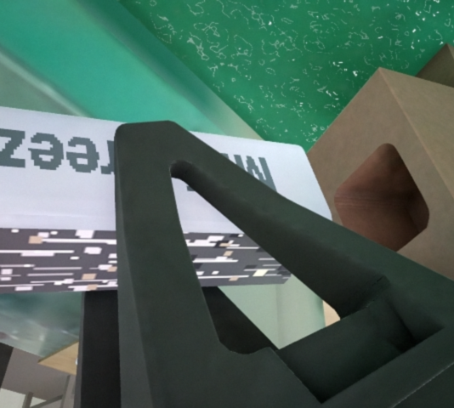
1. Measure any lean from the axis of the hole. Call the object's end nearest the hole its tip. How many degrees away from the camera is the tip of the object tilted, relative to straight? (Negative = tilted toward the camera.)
-4°

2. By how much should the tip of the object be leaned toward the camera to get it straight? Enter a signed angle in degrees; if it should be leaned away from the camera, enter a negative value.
-4°

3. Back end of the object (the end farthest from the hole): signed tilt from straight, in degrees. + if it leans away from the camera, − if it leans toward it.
4°

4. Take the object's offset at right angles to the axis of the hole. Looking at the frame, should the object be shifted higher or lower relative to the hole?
Higher

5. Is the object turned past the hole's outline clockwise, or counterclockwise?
counterclockwise

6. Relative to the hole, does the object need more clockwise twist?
Yes.

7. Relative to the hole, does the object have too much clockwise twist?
No.
